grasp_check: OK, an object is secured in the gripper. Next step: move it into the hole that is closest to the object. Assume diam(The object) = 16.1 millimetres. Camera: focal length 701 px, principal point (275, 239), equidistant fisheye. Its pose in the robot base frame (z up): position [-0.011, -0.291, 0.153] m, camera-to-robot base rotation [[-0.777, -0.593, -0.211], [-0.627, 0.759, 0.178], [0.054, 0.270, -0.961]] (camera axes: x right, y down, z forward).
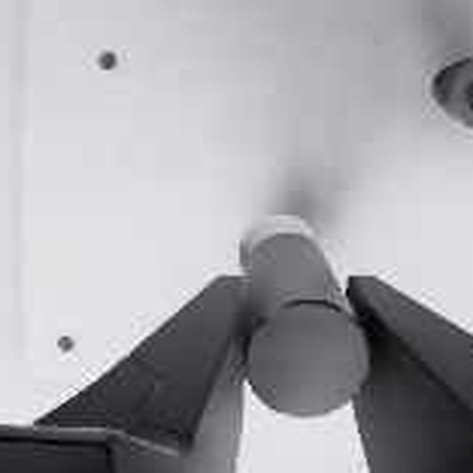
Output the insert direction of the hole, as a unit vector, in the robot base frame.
[0.00, 0.00, -1.00]
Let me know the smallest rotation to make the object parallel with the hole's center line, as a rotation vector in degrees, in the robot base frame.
[-4, -4, 0]
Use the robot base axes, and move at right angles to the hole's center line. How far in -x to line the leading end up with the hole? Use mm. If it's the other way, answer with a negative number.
-0.6
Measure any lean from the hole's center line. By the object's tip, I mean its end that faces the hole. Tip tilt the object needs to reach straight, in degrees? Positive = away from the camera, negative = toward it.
-5°
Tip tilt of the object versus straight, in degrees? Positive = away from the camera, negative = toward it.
+5°
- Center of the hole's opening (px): (280, 255)
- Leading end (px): (286, 272)
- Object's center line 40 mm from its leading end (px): (302, 338)
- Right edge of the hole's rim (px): (321, 246)
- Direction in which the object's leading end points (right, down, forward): [-0.04, -0.18, 0.98]
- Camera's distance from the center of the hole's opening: 14.5 cm
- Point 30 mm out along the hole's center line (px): (291, 307)
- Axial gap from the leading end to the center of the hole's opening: 10.4 mm
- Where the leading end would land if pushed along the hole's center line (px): (282, 257)
